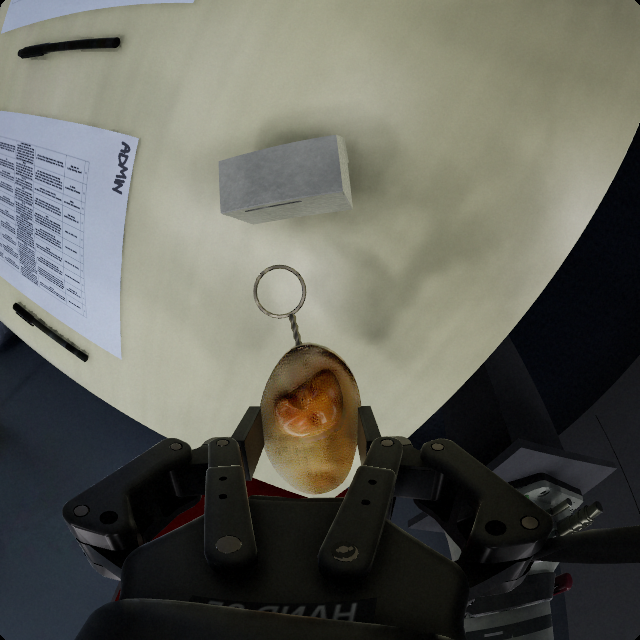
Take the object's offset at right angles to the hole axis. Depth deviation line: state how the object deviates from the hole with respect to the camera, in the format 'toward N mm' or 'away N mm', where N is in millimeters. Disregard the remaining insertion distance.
away 14.8 mm
